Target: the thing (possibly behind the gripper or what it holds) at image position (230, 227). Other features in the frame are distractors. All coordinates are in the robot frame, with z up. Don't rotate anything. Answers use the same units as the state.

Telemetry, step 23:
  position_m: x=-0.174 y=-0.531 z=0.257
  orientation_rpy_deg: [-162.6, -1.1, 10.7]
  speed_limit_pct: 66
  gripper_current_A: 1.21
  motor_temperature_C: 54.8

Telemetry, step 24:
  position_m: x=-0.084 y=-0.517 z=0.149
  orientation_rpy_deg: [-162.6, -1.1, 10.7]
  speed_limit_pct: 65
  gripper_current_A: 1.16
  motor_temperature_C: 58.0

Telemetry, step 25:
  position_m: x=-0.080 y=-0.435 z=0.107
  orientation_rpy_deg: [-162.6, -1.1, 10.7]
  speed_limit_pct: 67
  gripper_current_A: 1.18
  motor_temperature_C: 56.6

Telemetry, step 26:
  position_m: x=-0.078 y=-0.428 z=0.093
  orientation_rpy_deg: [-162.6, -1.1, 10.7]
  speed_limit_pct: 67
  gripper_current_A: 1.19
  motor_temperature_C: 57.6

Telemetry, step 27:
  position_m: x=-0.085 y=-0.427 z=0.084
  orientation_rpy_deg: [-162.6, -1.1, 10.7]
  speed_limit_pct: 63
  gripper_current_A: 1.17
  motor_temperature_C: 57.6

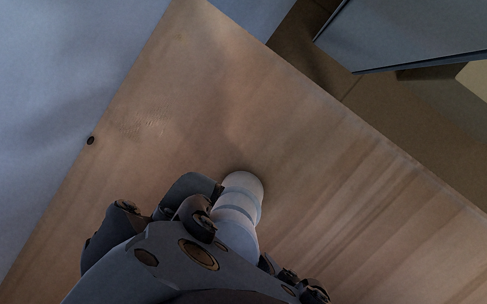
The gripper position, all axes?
x=-0.085 y=-0.427 z=0.084

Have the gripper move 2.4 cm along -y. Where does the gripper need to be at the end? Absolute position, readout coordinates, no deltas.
x=-0.085 y=-0.451 z=0.084
